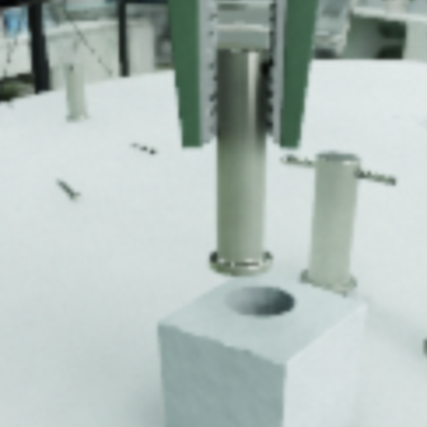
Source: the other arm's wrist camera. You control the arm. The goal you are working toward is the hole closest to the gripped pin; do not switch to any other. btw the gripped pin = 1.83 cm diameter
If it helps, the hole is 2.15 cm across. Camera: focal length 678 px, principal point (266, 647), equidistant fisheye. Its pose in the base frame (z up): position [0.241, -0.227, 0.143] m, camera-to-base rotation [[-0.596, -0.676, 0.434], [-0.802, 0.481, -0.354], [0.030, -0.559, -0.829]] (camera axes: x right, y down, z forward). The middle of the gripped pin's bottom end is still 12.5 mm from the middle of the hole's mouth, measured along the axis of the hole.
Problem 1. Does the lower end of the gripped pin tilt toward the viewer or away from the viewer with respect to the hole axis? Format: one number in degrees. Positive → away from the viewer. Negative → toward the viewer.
-3
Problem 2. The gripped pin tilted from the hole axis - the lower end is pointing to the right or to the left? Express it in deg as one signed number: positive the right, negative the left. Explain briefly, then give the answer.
Lower end at (240, 266)
50 mm back along its center line: (242, 99)
If it were straight, that would be at (242, 100)
The difference has a component of 1.0 px to the left
At about 3.97 px/mm, that's 1.0 / 3.97 = 0.3 mm
Its tail end leans asin(0.3 / 50) = 0° that way
=> 0
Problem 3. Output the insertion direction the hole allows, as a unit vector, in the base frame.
[0.00, 0.00, -1.00]
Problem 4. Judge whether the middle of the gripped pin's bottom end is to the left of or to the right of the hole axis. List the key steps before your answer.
Lower end at (240, 266), hole at (259, 300)
Gap along the axis ≈ 12.5 mm
Pushed straight in, it lands at (240, 303)
Its miss has a component of 19.8 px to the left
Scale that way ≈ 3.37 px/mm
Offset = 19.8 / 3.37 = 5.9 mm
=> left
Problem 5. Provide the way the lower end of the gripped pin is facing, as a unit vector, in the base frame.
[-0.05, 0.03, -1.00]
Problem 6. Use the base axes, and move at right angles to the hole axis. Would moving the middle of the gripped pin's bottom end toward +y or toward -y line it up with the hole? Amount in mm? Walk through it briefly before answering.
Move to the right ≈ 5.9 mm, along [-0.59, -0.81, 0.00]
Move away from the viewer ≈ 2.0 mm, along [0.81, -0.59, 0.00]
y: 5.9 × -0.81 + 2.0 × -0.59 = -6.0 mm
=> -y, 6.0 mm
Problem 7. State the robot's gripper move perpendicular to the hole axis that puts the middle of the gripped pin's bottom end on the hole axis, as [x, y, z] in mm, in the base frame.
[-1.8, -5.9, 0.0]
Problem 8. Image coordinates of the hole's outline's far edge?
(259, 285)
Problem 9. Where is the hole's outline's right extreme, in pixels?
(295, 301)
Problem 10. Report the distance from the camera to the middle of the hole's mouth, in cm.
21.1 cm
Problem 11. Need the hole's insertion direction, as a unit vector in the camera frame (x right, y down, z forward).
[-0.03, 0.56, 0.83]
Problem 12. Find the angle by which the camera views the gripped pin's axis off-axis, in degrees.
69°
